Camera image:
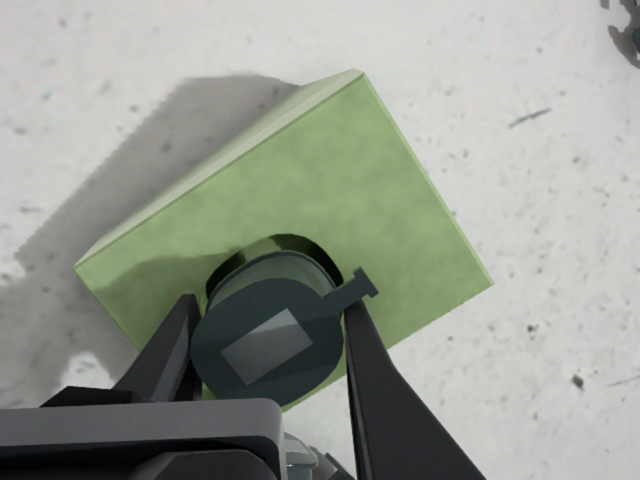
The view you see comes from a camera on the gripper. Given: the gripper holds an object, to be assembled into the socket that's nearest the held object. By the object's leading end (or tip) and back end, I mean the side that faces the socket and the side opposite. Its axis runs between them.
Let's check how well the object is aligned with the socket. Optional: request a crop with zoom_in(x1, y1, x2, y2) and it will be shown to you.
zoom_in(140, 120, 390, 370)
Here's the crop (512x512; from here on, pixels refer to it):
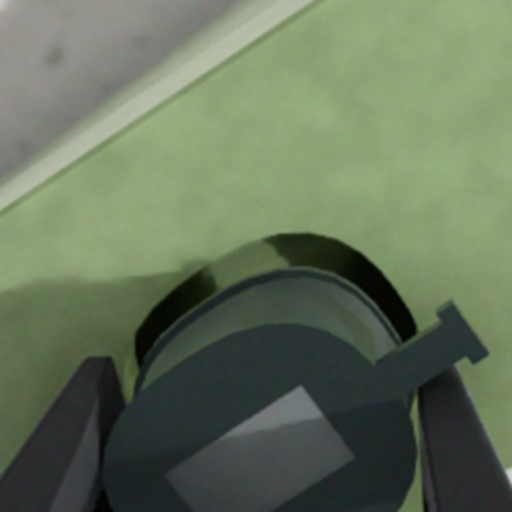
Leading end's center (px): (273, 392)
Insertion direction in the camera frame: [-0.04, -0.27, 0.96]
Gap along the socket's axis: 6.6 mm
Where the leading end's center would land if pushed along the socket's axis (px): (274, 373)
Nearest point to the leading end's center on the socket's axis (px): (273, 391)
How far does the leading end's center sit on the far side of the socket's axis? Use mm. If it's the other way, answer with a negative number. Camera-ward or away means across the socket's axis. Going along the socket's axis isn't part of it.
0.1
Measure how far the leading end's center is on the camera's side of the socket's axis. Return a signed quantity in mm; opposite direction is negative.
-0.1
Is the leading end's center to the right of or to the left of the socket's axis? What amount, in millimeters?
Right, 0.1 mm
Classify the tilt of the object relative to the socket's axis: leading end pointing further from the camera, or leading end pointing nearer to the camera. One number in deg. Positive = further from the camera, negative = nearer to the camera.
-1
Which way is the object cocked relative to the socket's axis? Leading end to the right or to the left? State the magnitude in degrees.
Right, 3 degrees
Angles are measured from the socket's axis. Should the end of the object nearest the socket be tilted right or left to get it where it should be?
left
